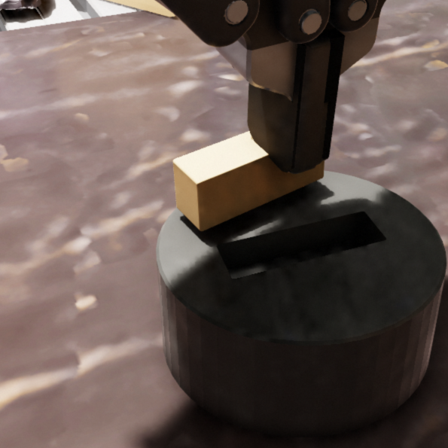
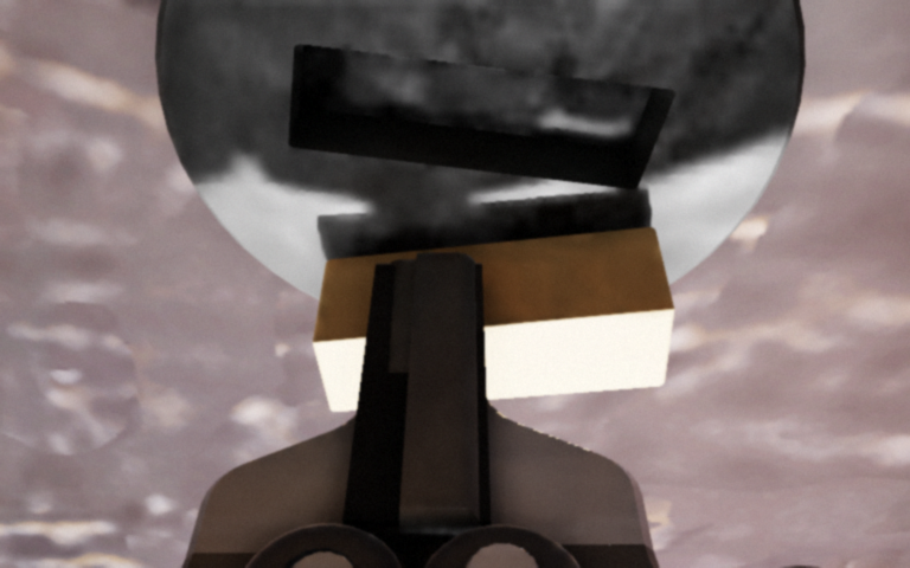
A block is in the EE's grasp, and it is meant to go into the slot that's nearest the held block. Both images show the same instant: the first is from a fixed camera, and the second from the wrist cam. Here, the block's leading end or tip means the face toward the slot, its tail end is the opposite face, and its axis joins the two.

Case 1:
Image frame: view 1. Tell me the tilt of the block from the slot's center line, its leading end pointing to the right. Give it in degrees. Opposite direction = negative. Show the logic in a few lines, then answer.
Leading end at (252, 192)
10 mm back along its center line: (251, 161)
If it were straight, that would be at (252, 160)
The difference has a component of 0.7 px to the left
At about 3.84 px/mm, that's 0.7 / 3.84 = 0.2 mm
Its tail end leans asin(0.2 / 10) = 1° that way, so its leading end points to the right
Final answer: +1

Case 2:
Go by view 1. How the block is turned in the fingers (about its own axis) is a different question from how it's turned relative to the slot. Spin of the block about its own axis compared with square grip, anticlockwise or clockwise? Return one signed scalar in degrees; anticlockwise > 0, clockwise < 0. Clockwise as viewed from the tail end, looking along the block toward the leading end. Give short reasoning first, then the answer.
Across its leading end, its midline runs from (187, 220) to (311, 167)
Square in the fingers, that would run from (182, 215) to (316, 171)
So it's rolled about 7° anticlockwise
Final answer: +7

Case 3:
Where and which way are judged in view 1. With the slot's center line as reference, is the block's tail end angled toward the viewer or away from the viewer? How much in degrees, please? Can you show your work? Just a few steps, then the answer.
If it were straight, the block would be seen about 57° from end-on
It's seen about 56° from end-on
Its tail end leans 57 - 56 = 1° toward the viewer, so its leading end points away from the viewer
Final answer: Toward, 1 degree

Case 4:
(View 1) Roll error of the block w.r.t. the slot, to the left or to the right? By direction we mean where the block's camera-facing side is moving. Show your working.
Across its leading end, its midline runs from (187, 220) to (311, 167)
Matched to the slot, that would run from (178, 210) to (321, 176)
So it's rolled about 15° to the right
Final answer: Right

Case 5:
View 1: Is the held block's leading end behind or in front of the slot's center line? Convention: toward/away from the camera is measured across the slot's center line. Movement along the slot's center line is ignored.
Behind
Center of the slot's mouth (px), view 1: (302, 243)
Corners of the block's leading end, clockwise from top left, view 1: (173, 208), (297, 158), (326, 177), (201, 232)
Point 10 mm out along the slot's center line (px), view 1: (304, 210)
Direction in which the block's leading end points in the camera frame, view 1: [-0.03, 0.80, 0.60]
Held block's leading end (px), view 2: (490, 279)
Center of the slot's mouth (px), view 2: (476, 119)
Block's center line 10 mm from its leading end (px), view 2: (492, 335)
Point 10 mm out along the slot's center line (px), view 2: (475, 170)
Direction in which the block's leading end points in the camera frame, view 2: [0.01, -0.67, 0.74]
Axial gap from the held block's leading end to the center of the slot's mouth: 3.1 mm
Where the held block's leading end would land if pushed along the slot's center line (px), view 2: (490, 263)
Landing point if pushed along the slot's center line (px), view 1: (252, 202)

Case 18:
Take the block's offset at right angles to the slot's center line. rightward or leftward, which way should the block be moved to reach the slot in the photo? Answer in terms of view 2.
leftward
